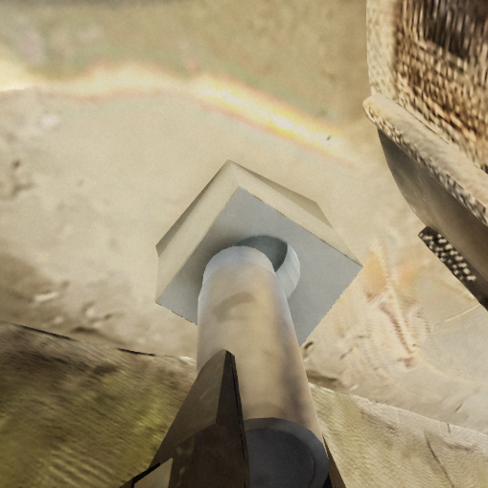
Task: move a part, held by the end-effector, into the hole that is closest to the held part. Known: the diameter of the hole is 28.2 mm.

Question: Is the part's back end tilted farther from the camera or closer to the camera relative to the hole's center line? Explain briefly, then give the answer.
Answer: If it were straight, the part would be seen about 26° from end-on
It's seen about 29° from end-on
Its back end leans 29 - 26 = 3° farther from the camera, so its leading end points closer to the camera
Answer: farther

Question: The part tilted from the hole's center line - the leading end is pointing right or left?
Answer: right

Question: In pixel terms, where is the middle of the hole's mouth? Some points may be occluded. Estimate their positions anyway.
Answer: (259, 273)

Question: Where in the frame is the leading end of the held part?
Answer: (239, 278)

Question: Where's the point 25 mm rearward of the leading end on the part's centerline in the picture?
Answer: (244, 320)

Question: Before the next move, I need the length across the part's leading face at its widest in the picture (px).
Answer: 71

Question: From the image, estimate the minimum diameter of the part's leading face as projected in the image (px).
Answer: 63

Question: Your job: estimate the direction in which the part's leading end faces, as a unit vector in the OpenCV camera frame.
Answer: [-0.07, -0.33, 0.94]

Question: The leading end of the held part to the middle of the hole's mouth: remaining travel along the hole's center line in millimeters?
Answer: 2.8 mm

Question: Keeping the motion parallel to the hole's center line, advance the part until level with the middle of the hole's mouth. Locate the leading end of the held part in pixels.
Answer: (238, 274)

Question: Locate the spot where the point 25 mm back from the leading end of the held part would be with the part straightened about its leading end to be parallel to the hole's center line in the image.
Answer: (248, 315)

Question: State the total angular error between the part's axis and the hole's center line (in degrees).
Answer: 5
